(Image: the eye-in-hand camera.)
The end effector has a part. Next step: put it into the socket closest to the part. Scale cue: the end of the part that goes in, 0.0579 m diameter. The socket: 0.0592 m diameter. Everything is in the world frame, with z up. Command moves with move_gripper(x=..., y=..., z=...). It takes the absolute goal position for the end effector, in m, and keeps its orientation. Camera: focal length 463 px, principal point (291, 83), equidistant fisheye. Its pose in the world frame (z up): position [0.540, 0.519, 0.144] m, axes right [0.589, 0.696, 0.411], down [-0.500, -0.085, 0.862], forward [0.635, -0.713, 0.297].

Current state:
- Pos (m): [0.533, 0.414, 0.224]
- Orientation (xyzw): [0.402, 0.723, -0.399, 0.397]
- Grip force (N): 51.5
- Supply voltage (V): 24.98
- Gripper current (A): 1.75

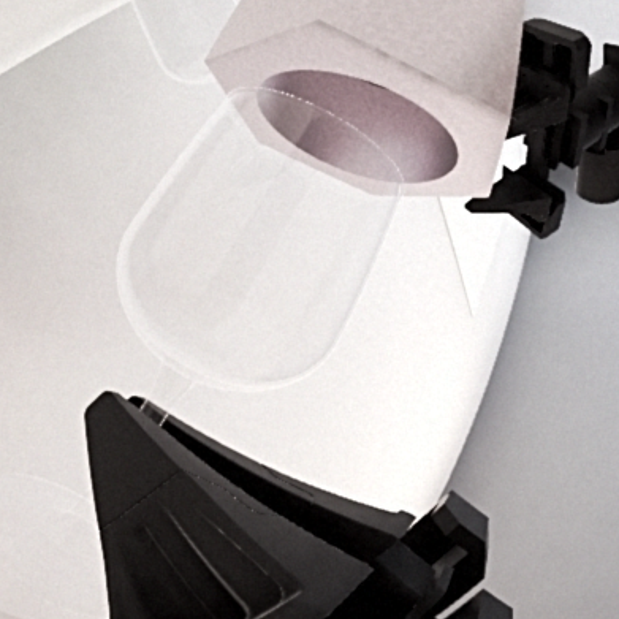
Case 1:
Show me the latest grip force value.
51.5 N
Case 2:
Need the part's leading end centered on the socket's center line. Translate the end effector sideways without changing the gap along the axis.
move_gripper(x=0.536, y=0.420, z=0.231)
